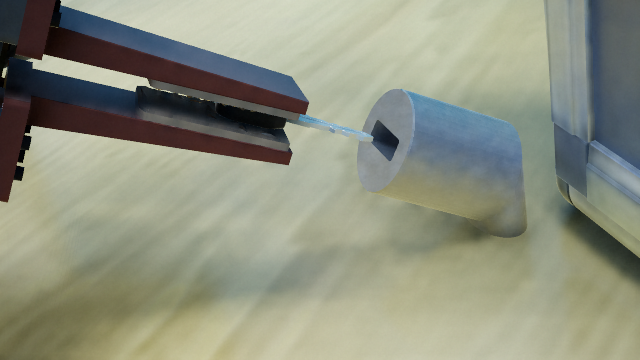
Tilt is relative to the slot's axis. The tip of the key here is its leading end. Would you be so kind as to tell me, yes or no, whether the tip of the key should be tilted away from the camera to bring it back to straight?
Yes

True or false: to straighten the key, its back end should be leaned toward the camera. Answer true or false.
true

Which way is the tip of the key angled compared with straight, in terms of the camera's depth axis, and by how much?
Toward the camera, 15°

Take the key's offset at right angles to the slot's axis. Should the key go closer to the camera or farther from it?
Farther

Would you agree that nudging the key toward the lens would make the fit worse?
Yes
